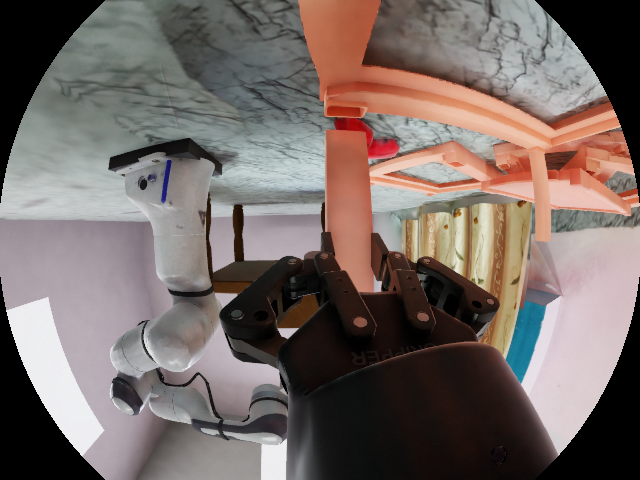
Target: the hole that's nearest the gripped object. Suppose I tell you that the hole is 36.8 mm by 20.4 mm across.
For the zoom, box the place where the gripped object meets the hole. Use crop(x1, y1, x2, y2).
crop(220, 60, 440, 280)
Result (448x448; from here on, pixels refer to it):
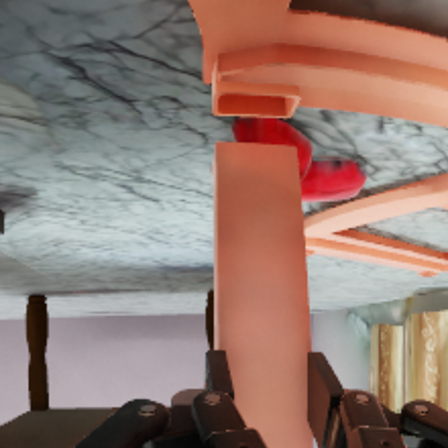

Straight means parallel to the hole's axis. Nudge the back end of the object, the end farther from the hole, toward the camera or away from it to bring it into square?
Away from it

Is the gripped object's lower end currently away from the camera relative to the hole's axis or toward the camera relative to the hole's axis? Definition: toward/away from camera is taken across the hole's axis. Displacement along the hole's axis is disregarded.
toward

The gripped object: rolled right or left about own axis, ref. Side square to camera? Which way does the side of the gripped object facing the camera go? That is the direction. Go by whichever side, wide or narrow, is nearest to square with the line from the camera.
right
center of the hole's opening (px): (255,105)
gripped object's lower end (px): (253,155)
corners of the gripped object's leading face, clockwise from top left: (215,141), (297,146), (288,169), (212,165)
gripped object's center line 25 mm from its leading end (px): (256,203)
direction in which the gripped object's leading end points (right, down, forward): [0.00, -0.99, 0.12]
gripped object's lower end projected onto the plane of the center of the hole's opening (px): (250,98)
